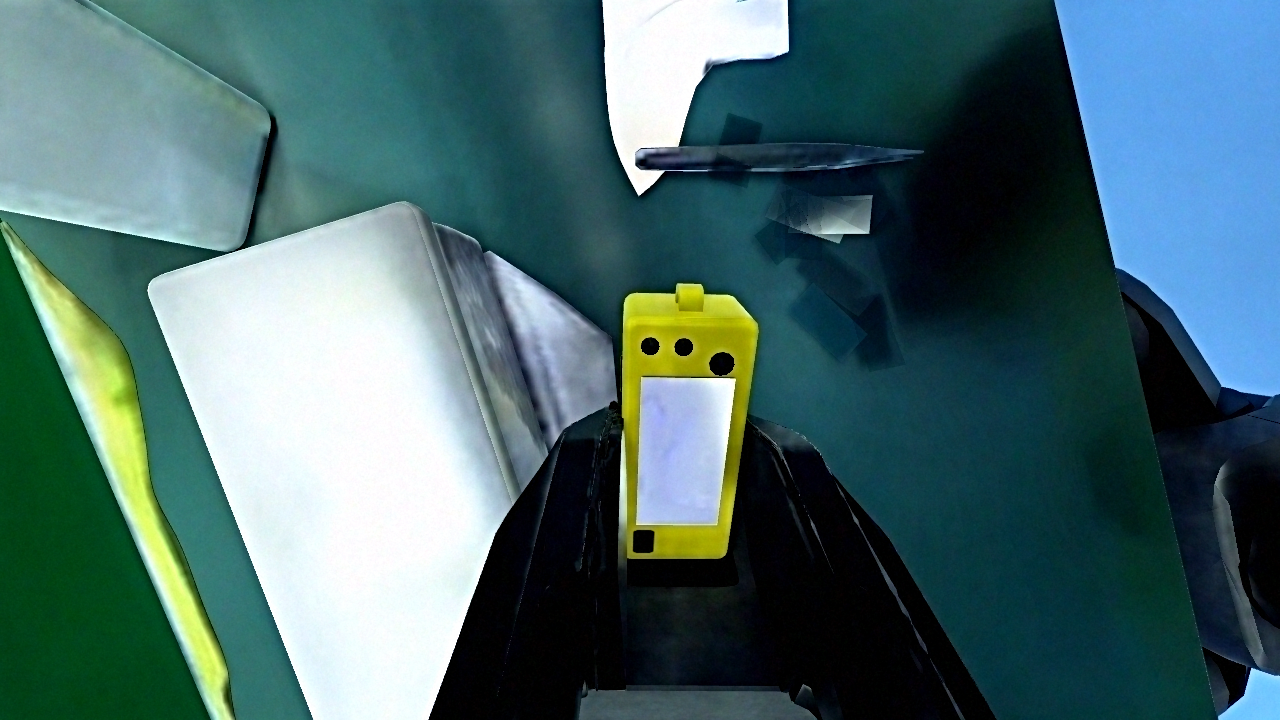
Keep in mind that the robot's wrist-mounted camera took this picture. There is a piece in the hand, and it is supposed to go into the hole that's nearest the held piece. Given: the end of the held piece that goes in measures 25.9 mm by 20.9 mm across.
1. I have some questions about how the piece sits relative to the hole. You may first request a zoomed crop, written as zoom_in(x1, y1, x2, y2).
zoom_in(420, 230, 900, 710)
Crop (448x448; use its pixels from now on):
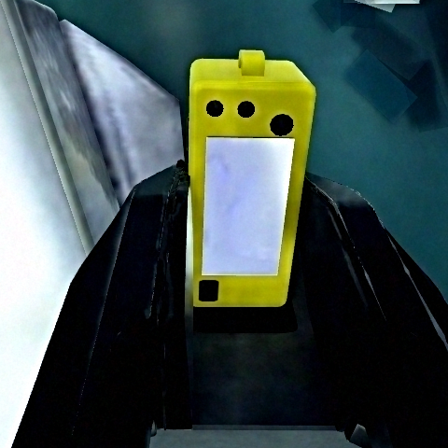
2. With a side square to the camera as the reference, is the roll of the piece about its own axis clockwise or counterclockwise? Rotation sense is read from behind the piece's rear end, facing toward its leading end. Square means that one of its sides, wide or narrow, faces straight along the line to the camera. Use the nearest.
counterclockwise
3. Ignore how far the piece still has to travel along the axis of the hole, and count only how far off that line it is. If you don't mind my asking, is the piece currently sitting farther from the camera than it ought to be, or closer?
farther
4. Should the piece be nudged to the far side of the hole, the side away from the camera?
No
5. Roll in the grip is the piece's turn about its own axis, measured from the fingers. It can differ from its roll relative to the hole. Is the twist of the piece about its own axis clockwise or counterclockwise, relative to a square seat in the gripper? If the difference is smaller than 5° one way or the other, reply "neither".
neither
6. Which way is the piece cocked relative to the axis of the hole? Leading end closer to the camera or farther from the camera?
closer
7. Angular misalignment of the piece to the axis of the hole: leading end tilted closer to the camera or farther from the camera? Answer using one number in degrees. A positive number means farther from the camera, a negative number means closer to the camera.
-4.7
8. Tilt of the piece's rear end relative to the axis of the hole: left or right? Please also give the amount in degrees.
left, 0.5°
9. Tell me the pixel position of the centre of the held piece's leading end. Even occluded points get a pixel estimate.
[233, 280]
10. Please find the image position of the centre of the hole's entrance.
[239, 293]
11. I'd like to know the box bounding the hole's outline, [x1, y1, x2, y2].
[186, 260, 299, 333]
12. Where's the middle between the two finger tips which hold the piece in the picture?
[239, 174]
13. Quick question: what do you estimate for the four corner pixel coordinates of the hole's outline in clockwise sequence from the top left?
[188, 260], [282, 261], [299, 333], [186, 332]
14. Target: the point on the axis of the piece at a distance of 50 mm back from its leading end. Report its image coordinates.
[245, 114]
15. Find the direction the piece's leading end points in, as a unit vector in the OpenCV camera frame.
[-0.03, 0.92, 0.39]
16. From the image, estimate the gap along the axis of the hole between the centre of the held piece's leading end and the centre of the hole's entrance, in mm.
2.4 mm
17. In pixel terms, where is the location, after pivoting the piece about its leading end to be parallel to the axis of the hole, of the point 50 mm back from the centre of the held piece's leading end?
[246, 121]
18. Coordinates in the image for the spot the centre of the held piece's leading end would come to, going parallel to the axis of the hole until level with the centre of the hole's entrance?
[233, 286]
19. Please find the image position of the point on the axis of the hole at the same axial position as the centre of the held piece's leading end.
[239, 287]
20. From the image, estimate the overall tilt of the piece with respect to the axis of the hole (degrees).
4.7°
